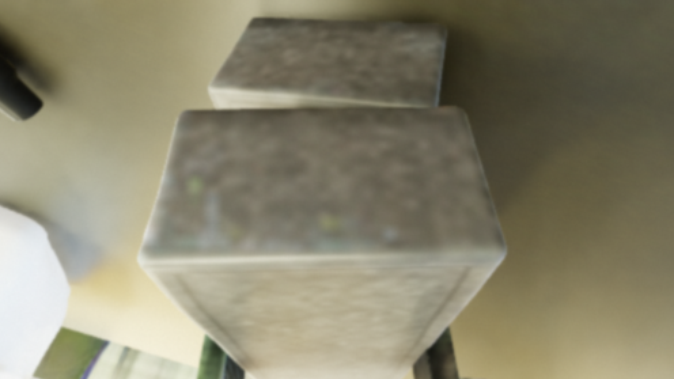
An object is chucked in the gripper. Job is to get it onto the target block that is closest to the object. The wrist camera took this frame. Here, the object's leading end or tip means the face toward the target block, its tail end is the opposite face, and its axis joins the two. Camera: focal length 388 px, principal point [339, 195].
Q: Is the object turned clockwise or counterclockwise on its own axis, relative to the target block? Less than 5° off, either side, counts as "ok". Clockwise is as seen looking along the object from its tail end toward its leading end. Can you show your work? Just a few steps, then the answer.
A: Across its leading end, its midline runs from [246, 260] to [408, 257]
Matched to the target block, that would run from [248, 264] to [409, 253]
So it's rolled about 7° clockwise
Answer: Clockwise
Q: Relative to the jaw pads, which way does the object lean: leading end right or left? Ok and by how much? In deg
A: 1° left
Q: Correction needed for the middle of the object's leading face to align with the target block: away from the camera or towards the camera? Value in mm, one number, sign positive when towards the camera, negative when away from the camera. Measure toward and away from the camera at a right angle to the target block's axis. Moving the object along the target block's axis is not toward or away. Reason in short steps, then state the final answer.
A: Leading end at [327, 259], target block at [342, 242]
Gap along the axis ≈ 9.9 mm
Pushed straight on, it lands at [335, 231]
Its miss has a component of 9.3 px towards the camera
Scale that way ≈ 1.38 px/mm
Offset = 9.3 / 1.38 = 6.7 mm
Answer: -6.7
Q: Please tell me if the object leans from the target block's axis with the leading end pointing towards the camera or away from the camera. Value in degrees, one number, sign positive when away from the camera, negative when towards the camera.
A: 2
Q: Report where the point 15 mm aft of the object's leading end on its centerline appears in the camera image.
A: [328, 307]
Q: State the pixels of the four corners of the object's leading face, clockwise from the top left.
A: [177, 104], [466, 101], [385, 318], [272, 321]
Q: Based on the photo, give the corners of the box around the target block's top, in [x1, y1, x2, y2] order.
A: [200, 84, 440, 318]
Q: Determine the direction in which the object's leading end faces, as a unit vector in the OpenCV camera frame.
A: [-0.03, -0.83, 0.56]
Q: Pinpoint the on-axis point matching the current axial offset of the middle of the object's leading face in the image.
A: [335, 269]
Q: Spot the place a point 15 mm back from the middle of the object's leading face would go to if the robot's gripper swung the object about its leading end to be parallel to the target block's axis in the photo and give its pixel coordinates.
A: [314, 305]
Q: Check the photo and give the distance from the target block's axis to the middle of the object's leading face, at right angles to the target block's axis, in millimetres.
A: 7.4
